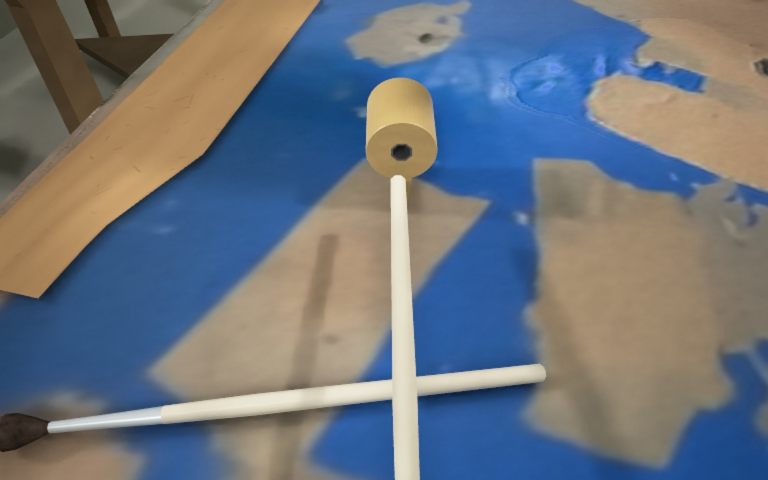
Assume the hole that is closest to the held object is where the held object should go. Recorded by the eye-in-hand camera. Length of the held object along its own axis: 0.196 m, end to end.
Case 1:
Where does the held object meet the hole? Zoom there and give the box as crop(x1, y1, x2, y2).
crop(320, 110, 460, 250)
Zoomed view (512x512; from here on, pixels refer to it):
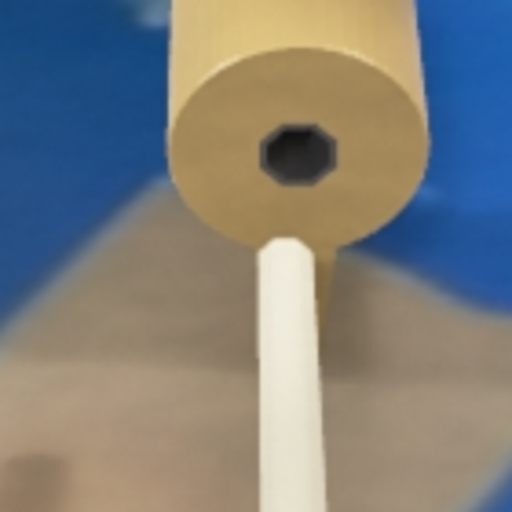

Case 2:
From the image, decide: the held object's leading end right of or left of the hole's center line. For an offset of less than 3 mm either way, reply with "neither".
neither

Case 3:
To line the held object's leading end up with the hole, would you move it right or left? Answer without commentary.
right

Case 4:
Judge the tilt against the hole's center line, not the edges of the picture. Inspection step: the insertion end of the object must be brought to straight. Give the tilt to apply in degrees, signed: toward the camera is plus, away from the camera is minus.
6°

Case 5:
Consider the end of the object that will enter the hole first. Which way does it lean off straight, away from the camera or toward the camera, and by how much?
Away from the camera, 6°

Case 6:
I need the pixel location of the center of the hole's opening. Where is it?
(298, 154)

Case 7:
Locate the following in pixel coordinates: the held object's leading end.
(285, 256)

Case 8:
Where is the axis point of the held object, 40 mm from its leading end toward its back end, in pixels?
(292, 489)

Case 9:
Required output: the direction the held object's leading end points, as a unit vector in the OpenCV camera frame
[0.00, -0.66, 0.75]

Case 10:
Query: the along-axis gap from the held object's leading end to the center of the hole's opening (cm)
1.9 cm
